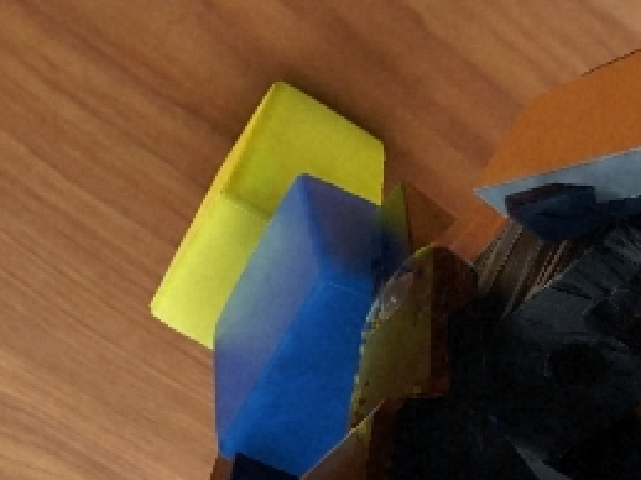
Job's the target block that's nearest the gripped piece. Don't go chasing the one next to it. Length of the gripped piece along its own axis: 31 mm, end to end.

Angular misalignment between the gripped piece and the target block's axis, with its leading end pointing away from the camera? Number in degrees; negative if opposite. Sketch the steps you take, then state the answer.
Leading end at (339, 286)
10 mm back along its center line: (349, 321)
If it were straight, that would be at (334, 323)
The difference has a component of 4.6 px toward the camera
At about 5.64 px/mm, that's 4.6 / 5.64 = 0.8 mm
Its back end leans asin(0.8 / 10) = 5° that way, so its leading end points away from the camera
So: 5
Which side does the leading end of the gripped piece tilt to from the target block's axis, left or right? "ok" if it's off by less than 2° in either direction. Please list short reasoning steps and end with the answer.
Leading end at (339, 286)
10 mm back along its center line: (349, 321)
If it were straight, that would be at (334, 323)
The difference has a component of 14.2 px right
At about 6.95 px/mm, that's 14.2 / 6.95 = 2.0 mm
Its back end leans asin(2.0 / 10) = 12° that way, so its leading end points left
So: Left
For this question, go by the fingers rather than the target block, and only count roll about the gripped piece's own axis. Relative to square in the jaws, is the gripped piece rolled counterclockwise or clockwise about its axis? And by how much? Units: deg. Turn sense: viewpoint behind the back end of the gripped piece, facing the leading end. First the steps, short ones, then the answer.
Across its leading end, its midline runs from (251, 249) to (420, 318)
Square in the fingers, that would run from (258, 239) to (413, 327)
So it's rolled about 8° counterclockwise
So: Counterclockwise, 8°
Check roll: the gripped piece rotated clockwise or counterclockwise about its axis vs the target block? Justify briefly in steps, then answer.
Across its leading end, its midline runs from (251, 249) to (420, 318)
Matched to the target block, that would run from (253, 245) to (418, 321)
So it's rolled about 3° counterclockwise
So: Counterclockwise
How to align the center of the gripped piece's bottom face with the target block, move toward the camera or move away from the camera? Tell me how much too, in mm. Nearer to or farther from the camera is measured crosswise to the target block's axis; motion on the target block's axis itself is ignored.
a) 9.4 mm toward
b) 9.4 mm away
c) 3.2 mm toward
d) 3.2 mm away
b
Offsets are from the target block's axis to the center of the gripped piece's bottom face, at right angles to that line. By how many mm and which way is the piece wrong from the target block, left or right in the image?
12.3 mm right
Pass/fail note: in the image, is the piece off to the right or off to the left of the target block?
Off to the right
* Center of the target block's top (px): (257, 301)
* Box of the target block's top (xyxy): [145, 191, 379, 395]
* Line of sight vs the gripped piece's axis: 32°
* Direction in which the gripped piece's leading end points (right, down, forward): [-0.17, -0.36, 0.92]
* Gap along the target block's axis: 4.4 mm
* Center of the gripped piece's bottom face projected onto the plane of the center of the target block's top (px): (341, 271)
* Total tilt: 13°
